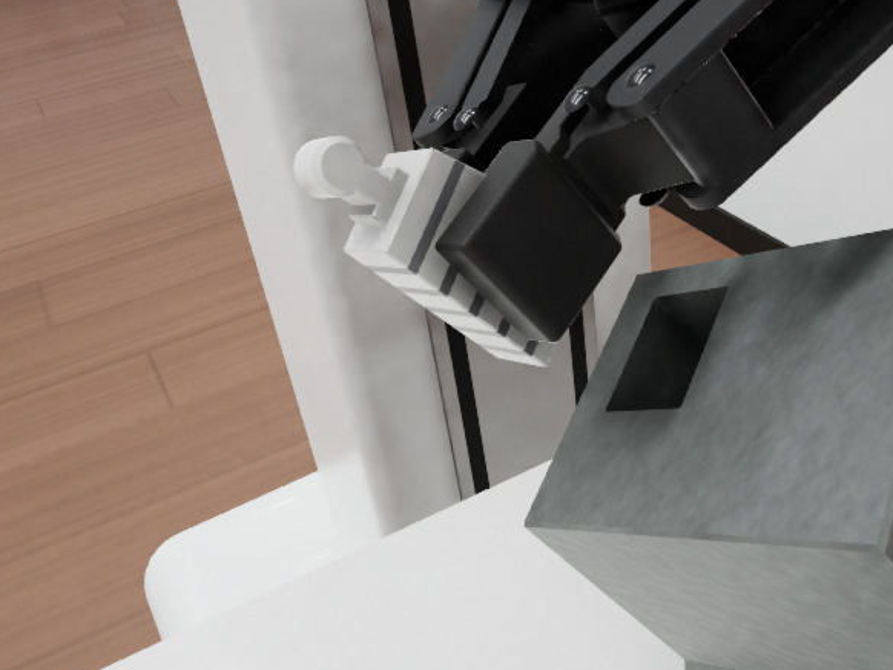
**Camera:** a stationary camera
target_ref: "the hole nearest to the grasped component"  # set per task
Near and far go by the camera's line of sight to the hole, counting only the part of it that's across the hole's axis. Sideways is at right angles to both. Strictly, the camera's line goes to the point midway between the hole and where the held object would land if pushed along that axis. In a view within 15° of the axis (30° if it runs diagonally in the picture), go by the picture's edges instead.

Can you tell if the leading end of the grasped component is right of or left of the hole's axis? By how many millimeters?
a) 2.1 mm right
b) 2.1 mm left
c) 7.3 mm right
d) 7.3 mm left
d

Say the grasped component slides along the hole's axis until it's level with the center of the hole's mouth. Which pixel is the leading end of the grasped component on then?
(632, 383)

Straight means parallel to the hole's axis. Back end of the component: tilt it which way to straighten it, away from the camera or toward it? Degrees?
Away from the camera, 6°

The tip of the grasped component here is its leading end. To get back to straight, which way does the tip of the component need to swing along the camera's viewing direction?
Toward the camera

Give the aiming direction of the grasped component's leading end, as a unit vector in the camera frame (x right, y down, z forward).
[0.73, 0.40, 0.55]

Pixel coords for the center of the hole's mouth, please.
(666, 348)

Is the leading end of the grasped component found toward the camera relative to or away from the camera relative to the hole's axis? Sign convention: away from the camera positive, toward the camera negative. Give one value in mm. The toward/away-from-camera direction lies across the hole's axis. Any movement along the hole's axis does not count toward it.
-0.5

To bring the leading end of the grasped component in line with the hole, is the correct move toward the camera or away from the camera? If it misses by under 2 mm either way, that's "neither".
neither

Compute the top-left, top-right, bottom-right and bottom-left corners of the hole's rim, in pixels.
(654, 297), (729, 285), (680, 408), (604, 412)

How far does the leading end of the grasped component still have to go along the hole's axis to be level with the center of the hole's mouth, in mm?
20.4 mm

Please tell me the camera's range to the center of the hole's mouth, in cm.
14.7 cm

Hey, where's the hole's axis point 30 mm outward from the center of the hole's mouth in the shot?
(544, 213)

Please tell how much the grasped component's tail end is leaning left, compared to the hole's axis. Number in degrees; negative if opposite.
13

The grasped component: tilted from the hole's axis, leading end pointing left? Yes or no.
No

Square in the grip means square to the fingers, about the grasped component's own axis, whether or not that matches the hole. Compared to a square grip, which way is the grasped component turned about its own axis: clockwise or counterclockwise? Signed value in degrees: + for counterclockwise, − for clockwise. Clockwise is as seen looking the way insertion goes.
-1

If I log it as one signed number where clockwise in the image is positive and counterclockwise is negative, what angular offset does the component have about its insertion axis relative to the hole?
13°

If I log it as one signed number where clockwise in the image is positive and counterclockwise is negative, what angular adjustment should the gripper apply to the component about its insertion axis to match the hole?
-13°

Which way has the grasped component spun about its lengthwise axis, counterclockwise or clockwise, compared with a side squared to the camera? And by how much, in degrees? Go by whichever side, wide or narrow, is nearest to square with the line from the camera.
Counterclockwise, 14°

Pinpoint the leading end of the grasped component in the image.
(549, 297)
